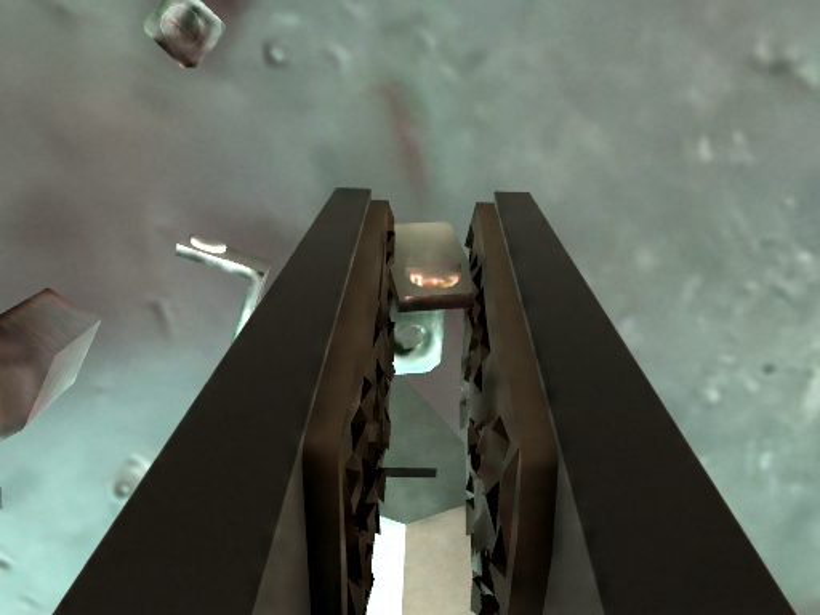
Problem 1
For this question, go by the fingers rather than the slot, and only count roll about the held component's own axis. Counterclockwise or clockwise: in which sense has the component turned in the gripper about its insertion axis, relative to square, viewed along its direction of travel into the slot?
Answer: Counterclockwise

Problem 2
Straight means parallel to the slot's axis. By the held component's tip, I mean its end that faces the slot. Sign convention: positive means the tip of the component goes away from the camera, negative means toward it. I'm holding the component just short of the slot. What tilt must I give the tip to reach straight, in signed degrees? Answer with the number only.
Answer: -20

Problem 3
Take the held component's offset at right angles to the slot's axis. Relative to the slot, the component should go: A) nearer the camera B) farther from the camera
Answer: A

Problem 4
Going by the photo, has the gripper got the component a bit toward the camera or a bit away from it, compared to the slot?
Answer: A bit away from the camera, 3.4 mm.

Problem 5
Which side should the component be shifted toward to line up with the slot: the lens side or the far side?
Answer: the lens side

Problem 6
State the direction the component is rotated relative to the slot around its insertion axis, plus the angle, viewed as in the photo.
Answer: counterclockwise, 9°
